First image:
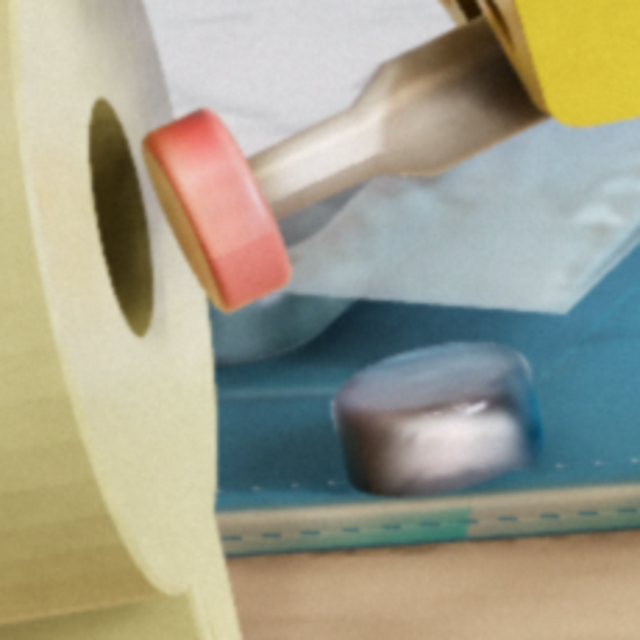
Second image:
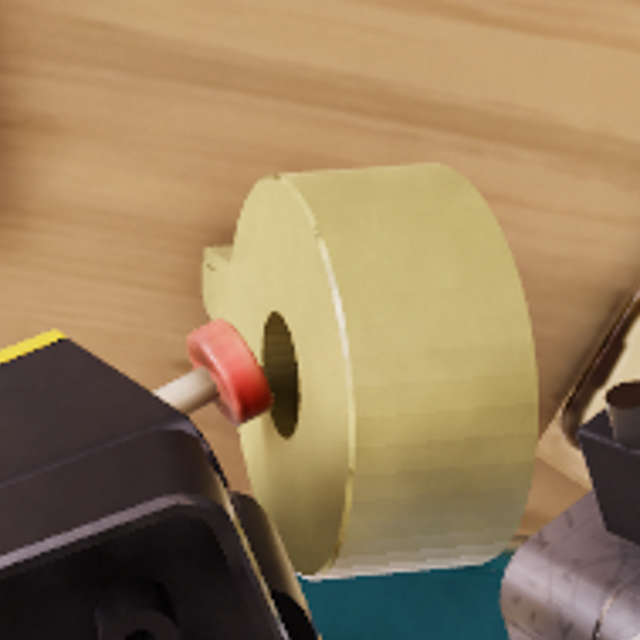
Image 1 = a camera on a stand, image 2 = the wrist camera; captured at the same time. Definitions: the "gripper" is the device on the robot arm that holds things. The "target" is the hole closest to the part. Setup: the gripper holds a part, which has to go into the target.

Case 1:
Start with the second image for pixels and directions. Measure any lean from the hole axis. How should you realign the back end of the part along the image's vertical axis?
Tilt it up
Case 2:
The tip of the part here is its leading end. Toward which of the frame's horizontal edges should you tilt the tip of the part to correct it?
Toward the bottom edge
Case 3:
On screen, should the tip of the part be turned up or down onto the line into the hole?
down
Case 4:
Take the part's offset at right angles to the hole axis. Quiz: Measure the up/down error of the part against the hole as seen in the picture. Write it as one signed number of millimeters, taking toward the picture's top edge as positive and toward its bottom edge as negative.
+2.4 mm
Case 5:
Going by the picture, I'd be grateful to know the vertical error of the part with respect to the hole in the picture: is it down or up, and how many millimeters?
Up, 2.4 mm
